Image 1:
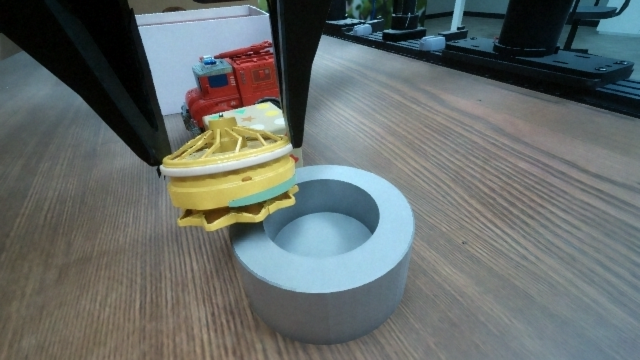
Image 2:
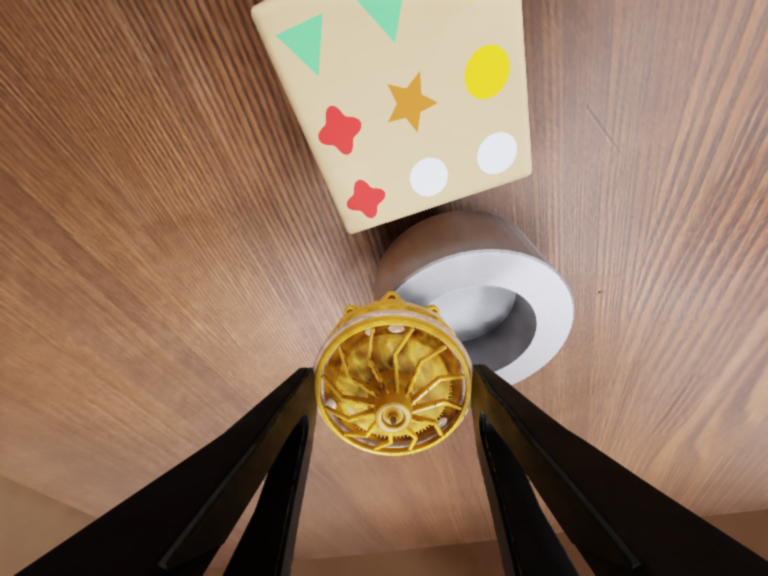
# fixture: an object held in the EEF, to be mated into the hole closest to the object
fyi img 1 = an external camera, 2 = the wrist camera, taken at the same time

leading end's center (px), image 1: (241, 204)
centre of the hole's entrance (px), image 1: (320, 211)
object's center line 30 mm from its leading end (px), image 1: (225, 133)
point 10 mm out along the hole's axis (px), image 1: (319, 194)
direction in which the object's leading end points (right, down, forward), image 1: [0.14, 0.95, 0.28]
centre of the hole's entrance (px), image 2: (471, 337)
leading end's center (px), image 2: (391, 353)
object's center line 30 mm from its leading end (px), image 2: (392, 403)
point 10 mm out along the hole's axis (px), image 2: (477, 355)
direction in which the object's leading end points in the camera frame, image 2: [0.01, -0.28, 0.96]
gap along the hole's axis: 10.0 mm
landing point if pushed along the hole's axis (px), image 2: (390, 335)
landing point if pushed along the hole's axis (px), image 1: (246, 222)
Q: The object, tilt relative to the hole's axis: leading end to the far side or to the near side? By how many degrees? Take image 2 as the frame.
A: far side, 19 deg
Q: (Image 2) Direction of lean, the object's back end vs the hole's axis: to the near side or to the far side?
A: near side
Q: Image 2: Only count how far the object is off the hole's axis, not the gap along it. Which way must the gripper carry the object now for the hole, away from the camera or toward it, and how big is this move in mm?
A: Away from the camera, 9.2 mm.
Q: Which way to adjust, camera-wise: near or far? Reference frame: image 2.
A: Far.
